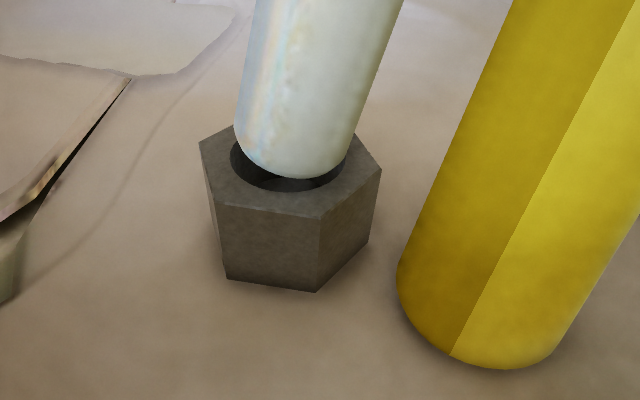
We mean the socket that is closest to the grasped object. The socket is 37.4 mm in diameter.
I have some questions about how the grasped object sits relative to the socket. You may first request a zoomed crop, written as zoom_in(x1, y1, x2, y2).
zoom_in(190, 0, 470, 280)
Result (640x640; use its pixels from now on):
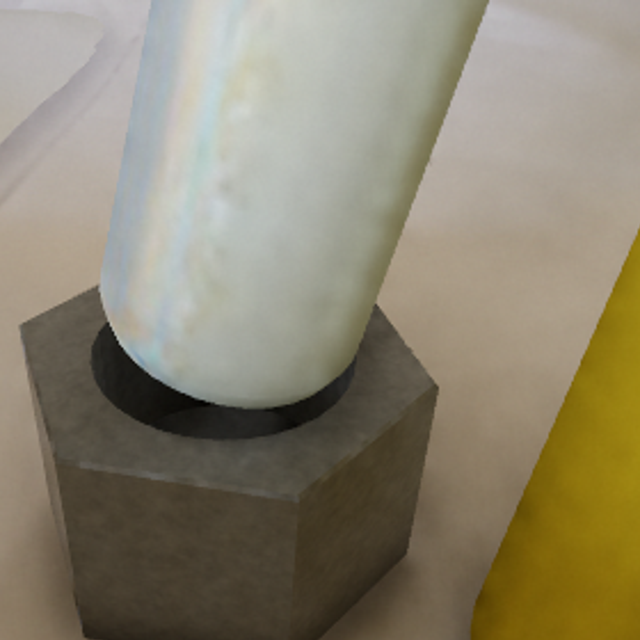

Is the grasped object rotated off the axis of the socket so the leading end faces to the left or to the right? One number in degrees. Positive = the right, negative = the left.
-12

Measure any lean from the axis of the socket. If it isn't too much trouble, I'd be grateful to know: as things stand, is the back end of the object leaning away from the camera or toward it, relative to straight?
Toward

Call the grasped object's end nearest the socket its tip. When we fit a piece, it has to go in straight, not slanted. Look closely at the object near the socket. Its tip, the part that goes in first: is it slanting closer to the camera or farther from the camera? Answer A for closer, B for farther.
B

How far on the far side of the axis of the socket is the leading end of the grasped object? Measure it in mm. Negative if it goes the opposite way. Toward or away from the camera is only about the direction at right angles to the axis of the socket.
0.6
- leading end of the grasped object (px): [228, 321]
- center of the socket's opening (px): [224, 352]
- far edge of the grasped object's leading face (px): [230, 247]
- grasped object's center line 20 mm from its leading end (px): [262, 200]
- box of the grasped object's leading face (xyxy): [103, 244, 345, 411]
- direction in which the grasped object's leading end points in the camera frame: [-0.26, 0.65, 0.71]
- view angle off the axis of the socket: 54°
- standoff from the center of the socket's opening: 4.9 mm
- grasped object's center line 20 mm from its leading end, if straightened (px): [228, 188]
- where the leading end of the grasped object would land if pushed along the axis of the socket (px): [228, 350]
